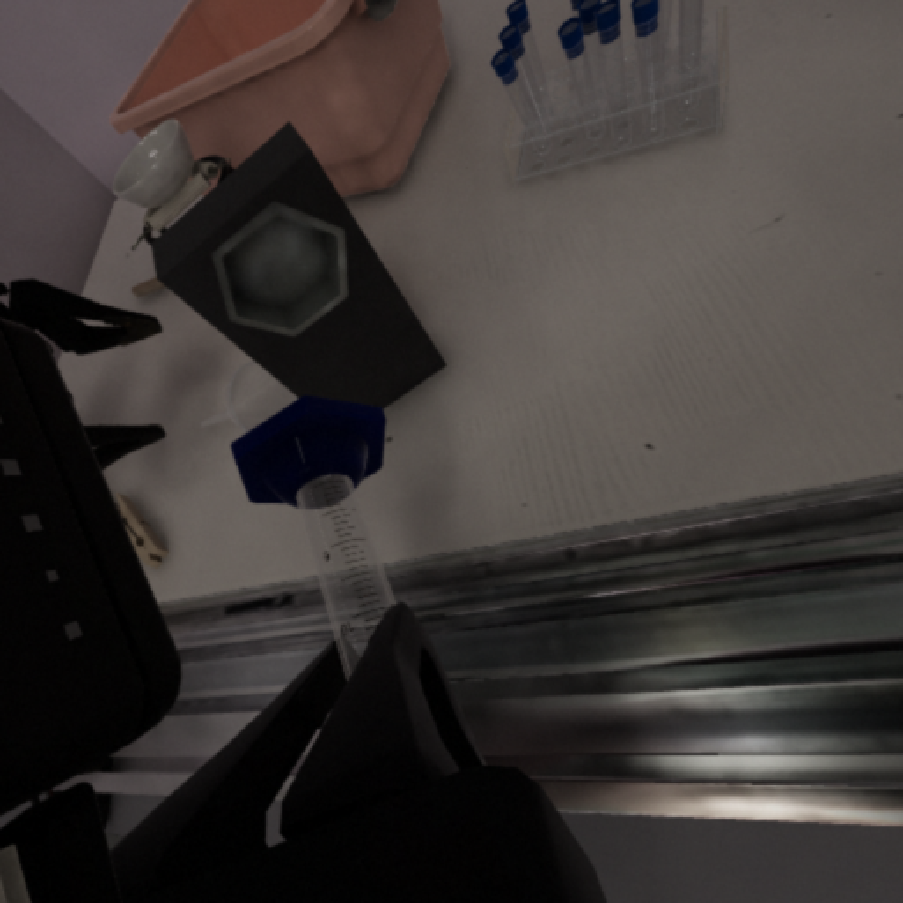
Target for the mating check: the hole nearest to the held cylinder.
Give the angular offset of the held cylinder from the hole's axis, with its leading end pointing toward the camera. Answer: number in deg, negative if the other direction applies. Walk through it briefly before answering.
If it were straight, the held cylinder would be seen about 52° from end-on
It's seen about 55° from end-on
Its rear end leans 55 - 52 = 3° away from the camera, so its leading end points toward the camera
=> 3
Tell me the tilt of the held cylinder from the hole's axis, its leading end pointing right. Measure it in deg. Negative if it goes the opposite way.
3
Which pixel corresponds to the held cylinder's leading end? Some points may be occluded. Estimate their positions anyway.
(312, 451)
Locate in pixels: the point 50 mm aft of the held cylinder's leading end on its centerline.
(354, 582)
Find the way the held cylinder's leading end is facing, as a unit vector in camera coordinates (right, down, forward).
[-0.31, -0.77, 0.56]
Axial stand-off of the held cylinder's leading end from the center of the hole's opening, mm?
109.3 mm
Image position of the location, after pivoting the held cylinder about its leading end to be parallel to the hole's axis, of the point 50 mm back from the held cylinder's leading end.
(359, 576)
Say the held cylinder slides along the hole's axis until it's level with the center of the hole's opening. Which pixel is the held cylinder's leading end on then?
(250, 287)
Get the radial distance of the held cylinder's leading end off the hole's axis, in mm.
18.1 mm
